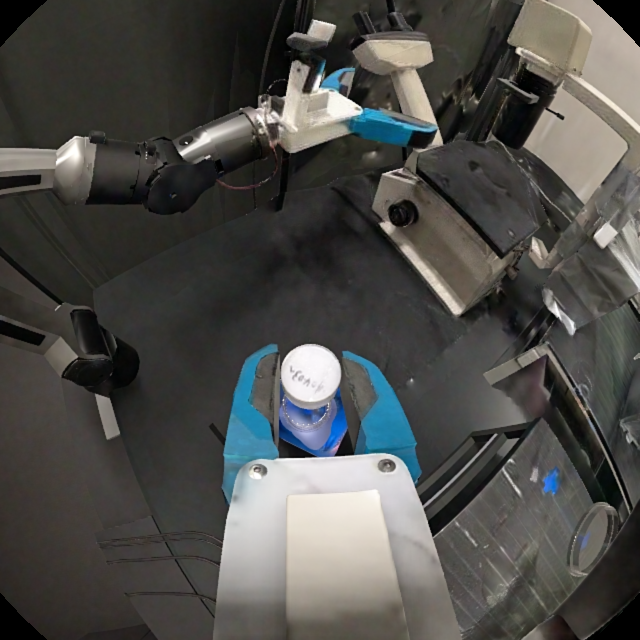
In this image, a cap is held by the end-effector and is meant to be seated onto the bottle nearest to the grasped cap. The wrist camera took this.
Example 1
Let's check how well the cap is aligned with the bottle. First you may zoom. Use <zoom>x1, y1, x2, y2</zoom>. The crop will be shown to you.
<zoom>240, 310, 400, 470</zoom>
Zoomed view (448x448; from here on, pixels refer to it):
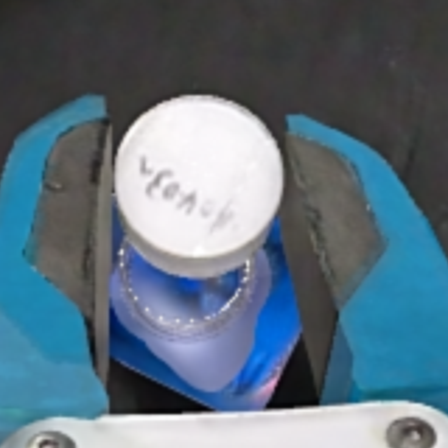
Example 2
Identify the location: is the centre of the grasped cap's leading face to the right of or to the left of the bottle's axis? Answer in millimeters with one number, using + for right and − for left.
+3.0
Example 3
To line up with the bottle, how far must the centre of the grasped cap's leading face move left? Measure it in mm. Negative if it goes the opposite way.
+3.0
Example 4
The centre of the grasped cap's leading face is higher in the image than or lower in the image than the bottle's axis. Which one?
higher
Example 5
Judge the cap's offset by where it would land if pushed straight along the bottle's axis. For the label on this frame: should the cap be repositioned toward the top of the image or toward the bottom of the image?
Bottom
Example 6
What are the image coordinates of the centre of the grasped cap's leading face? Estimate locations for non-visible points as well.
(197, 198)
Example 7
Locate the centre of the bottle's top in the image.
(184, 261)
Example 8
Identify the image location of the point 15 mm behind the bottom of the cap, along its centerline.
(197, 184)
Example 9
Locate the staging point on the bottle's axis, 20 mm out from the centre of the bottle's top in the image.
(184, 250)
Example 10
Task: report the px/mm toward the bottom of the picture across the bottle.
3.8
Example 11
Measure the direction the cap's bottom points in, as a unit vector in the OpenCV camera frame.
[-0.04, 0.42, 0.90]
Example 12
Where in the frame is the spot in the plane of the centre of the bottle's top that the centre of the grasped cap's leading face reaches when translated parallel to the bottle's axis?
(197, 203)
